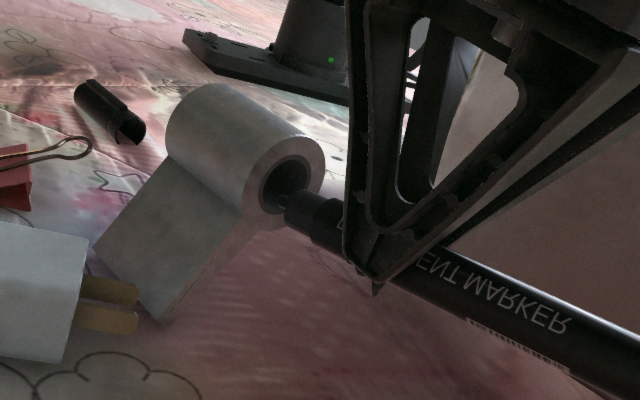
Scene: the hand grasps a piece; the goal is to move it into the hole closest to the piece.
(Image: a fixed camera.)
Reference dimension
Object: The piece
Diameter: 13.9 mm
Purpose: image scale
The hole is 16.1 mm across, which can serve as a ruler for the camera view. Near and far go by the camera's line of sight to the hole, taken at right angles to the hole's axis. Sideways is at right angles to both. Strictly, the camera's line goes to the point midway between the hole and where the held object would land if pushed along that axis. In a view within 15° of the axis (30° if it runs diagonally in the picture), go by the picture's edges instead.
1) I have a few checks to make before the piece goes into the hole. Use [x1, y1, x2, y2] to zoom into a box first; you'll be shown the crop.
[210, 130, 380, 300]
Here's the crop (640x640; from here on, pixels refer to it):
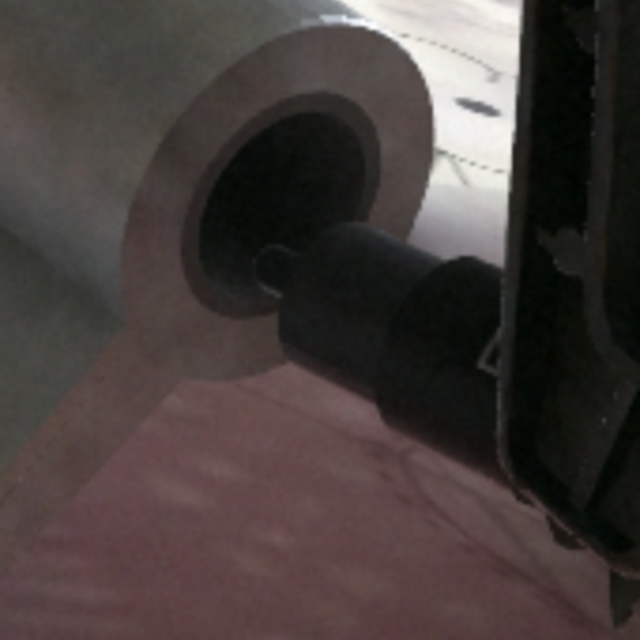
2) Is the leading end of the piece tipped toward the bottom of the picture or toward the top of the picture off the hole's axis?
Down
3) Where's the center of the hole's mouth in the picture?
[283, 207]
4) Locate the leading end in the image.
[258, 261]
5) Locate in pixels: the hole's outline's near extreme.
[227, 164]
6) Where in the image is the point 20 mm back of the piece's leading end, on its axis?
[460, 357]
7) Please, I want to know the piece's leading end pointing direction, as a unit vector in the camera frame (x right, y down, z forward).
[-0.75, -0.34, 0.57]
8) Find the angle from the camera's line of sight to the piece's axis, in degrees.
52°
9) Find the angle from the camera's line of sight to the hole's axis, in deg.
50°
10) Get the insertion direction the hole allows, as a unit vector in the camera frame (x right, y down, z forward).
[-0.65, -0.46, 0.61]
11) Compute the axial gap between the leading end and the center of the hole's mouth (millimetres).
2.2 mm
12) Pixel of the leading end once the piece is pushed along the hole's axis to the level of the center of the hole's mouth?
[241, 247]
